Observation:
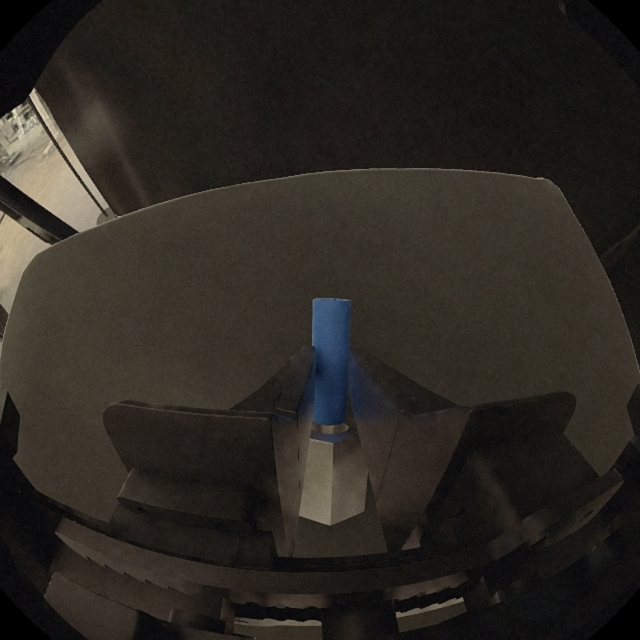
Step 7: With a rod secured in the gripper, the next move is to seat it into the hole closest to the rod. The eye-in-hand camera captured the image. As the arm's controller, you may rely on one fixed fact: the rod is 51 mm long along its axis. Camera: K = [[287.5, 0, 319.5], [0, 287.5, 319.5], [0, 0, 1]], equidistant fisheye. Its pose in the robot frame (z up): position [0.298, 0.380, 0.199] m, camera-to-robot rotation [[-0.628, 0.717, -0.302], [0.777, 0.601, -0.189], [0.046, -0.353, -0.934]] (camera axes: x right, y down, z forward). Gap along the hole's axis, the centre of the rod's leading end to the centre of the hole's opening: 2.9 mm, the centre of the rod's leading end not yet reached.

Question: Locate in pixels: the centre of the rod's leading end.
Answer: [329, 419]

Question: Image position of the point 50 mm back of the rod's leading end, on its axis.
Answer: [332, 300]

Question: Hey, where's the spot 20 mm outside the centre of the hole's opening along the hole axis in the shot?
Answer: [330, 380]

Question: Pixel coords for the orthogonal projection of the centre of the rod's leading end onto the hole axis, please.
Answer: [329, 420]

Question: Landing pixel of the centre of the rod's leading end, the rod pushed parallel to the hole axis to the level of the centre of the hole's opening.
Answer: [328, 426]

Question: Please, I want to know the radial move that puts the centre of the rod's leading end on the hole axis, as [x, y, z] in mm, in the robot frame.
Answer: [0.1, 0.2, 0.6]

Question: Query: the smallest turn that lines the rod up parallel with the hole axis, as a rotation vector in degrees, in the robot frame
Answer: [6, -7, 0]

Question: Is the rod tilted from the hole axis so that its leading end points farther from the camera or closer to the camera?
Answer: Farther

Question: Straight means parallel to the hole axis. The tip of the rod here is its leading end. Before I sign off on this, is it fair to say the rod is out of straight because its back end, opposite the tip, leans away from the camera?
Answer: No

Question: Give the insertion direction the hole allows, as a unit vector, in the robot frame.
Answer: [0.73, 0.59, -0.34]
